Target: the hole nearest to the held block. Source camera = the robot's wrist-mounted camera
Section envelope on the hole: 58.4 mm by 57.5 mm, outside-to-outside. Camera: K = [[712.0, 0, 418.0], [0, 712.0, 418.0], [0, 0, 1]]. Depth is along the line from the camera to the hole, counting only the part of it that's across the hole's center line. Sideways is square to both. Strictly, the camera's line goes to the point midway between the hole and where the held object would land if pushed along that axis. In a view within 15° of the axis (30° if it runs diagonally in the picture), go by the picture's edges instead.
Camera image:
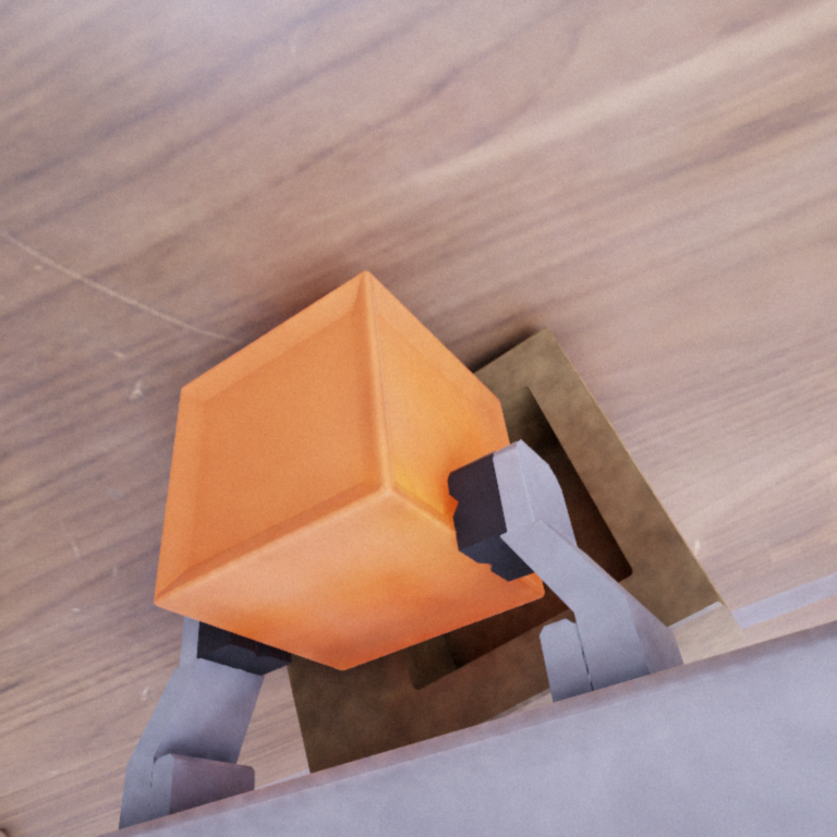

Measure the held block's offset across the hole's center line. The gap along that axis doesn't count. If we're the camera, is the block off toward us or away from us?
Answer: away from us

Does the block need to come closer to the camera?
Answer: Yes.

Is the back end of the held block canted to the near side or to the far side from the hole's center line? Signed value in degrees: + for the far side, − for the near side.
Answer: +8

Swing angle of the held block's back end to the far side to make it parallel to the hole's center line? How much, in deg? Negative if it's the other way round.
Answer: -8

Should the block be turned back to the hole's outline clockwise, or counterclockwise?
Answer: counterclockwise

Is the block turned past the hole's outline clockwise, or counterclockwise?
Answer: clockwise

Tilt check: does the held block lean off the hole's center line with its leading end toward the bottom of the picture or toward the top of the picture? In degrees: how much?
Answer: 0°

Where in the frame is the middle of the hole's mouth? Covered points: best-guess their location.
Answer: [474, 529]

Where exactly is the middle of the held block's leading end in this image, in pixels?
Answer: [424, 531]

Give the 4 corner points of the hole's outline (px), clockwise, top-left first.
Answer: [350, 495], [526, 384], [634, 573], [414, 692]

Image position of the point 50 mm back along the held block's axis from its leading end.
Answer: [278, 438]

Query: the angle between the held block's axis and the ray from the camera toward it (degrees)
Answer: 41°

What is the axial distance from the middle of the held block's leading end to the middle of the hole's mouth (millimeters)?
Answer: 12 mm

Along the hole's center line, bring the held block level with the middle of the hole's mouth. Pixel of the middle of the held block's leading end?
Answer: [447, 545]

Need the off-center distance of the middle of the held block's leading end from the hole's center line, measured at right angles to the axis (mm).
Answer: 8 mm
